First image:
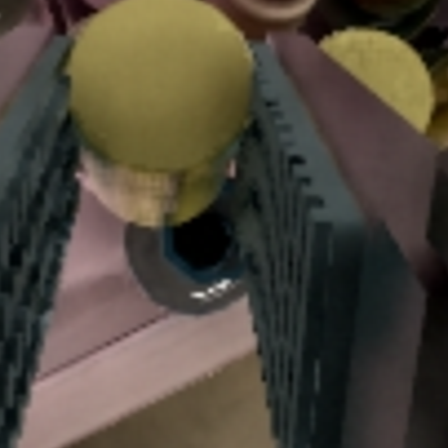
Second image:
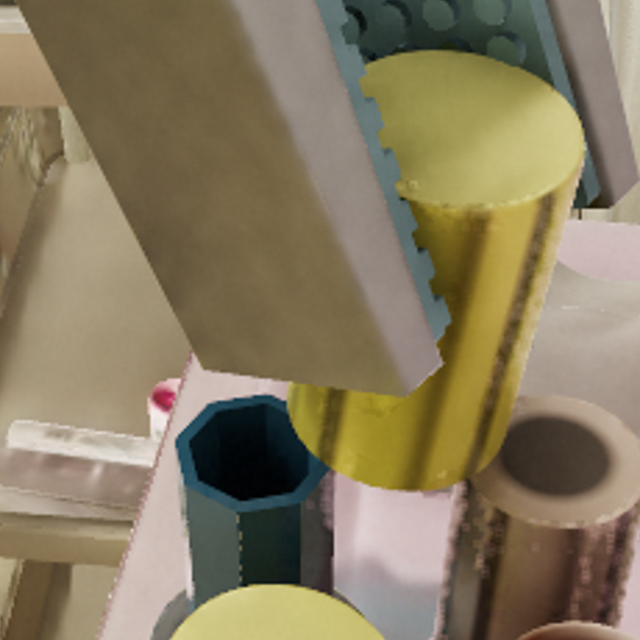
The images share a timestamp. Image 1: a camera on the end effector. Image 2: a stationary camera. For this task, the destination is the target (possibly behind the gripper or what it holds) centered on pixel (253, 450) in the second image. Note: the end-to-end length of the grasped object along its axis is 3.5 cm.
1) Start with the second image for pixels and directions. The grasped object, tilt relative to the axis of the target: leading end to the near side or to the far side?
far side
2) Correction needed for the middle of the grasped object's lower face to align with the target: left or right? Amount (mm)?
left, 13.8 mm
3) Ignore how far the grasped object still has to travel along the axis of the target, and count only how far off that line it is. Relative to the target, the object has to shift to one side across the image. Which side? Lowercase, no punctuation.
left
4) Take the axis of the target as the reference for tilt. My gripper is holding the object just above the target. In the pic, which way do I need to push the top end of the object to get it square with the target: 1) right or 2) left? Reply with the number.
2
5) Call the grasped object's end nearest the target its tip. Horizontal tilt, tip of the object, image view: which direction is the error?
Left
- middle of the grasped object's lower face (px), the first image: [156, 155]
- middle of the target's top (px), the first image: [213, 232]
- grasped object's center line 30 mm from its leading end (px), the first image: [160, 93]
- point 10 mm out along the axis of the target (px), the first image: [219, 228]
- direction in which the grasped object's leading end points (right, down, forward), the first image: [-0.04, 0.16, 0.99]
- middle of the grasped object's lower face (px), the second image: [395, 407]
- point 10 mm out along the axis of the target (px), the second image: [251, 380]
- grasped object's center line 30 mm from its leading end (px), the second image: [443, 171]
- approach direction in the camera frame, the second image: [0.11, 0.74, 0.66]
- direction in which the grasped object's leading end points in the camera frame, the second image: [0.03, 0.70, 0.71]
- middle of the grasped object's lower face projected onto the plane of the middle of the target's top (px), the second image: [392, 448]
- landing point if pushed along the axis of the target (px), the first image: [156, 160]
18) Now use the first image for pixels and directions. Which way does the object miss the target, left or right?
left
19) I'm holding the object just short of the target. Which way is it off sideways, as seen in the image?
Left.
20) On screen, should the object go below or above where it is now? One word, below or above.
below
